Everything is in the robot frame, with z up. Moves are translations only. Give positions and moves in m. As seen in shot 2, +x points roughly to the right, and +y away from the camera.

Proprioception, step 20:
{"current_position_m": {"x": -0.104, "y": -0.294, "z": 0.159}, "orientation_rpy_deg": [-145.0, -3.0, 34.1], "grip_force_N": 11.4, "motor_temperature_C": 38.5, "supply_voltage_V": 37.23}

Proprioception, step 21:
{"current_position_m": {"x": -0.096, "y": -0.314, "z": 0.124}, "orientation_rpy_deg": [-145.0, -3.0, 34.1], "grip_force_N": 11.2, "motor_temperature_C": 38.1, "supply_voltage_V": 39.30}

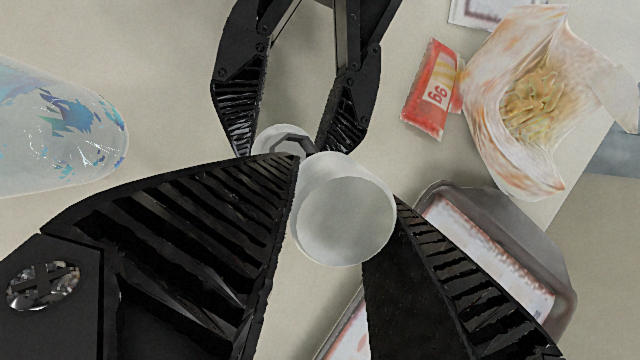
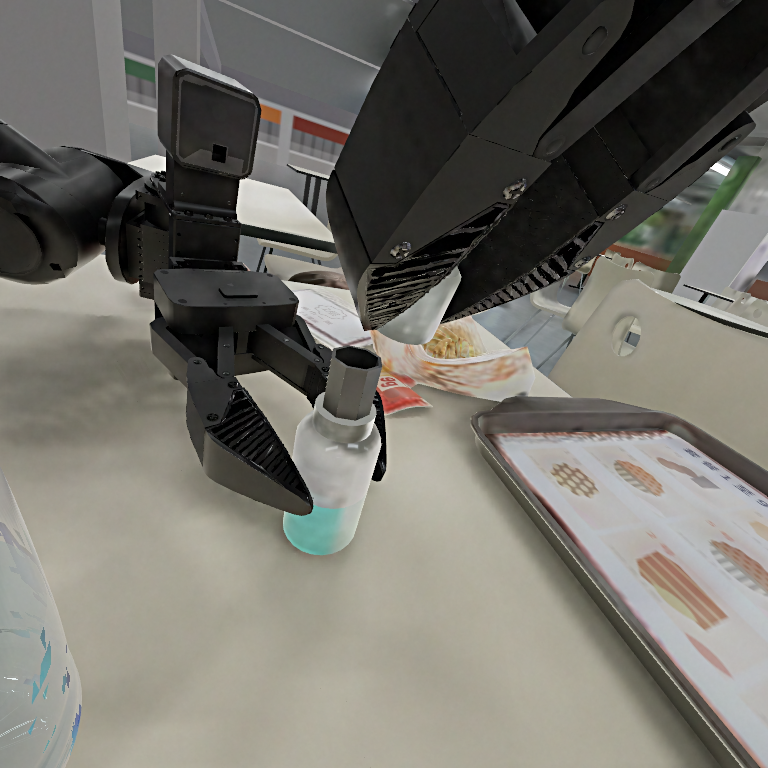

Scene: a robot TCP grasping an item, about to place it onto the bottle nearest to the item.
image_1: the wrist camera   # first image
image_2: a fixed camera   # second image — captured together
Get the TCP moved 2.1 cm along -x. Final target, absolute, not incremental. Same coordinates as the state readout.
{"x": -0.117, "y": -0.314, "z": 0.124}
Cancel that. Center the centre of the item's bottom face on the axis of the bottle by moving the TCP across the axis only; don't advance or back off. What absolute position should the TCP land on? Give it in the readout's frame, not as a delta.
{"x": -0.110, "y": -0.315, "z": 0.124}
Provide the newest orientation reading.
[-145.0, -3.0, 34.1]
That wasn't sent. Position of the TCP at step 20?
{"x": -0.104, "y": -0.294, "z": 0.159}
